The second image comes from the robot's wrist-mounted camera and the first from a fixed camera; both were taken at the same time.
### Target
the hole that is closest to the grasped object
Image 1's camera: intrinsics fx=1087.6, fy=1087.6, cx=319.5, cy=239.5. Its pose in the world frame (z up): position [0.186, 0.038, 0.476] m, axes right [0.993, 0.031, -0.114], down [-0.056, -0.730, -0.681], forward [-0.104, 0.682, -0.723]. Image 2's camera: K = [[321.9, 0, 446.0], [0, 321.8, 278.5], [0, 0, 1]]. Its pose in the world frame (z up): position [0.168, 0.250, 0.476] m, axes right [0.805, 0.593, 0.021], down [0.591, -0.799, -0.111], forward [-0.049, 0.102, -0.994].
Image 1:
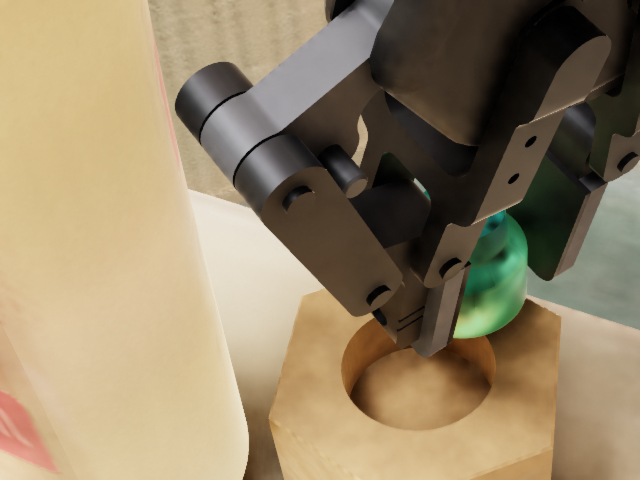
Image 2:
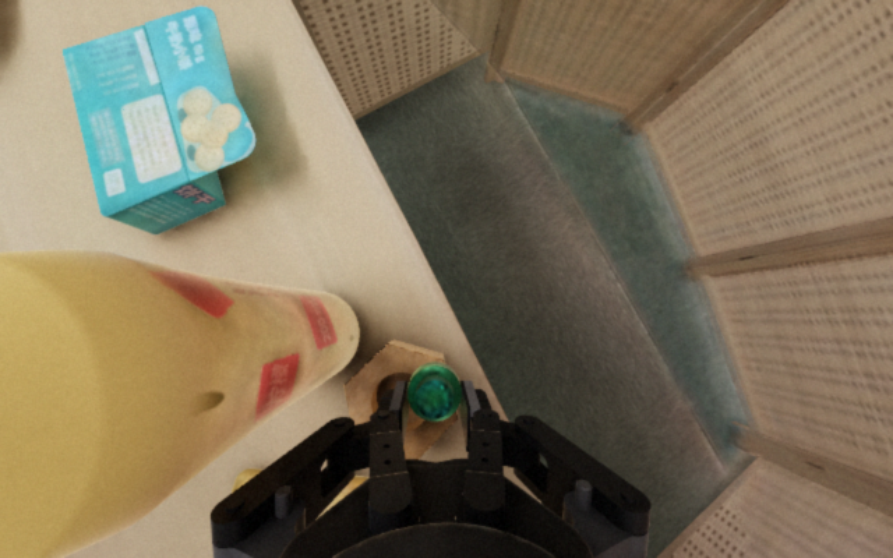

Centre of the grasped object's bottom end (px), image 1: (461, 289)
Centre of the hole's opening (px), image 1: (417, 365)
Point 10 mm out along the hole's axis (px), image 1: (415, 339)
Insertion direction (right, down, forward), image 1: [0.11, 0.68, 0.72]
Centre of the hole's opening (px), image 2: (400, 402)
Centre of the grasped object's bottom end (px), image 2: (434, 387)
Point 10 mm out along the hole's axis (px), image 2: (398, 406)
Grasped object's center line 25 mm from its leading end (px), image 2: (434, 398)
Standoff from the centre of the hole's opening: 0.0028 m
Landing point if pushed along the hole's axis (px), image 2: (434, 386)
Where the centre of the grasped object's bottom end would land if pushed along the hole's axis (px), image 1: (461, 297)

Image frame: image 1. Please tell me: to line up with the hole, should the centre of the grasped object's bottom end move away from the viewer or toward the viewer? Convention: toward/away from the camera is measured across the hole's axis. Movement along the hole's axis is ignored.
Toward

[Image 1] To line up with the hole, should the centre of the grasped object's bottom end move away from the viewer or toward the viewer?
Toward

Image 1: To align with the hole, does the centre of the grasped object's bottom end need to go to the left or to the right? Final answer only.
Left

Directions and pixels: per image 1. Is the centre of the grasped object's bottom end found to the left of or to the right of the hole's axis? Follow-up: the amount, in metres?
Right, 0.0114 m

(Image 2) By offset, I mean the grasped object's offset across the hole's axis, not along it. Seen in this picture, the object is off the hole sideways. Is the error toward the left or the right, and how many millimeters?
Toward the right, 21.2 mm

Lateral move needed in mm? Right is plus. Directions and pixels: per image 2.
-21.2 mm
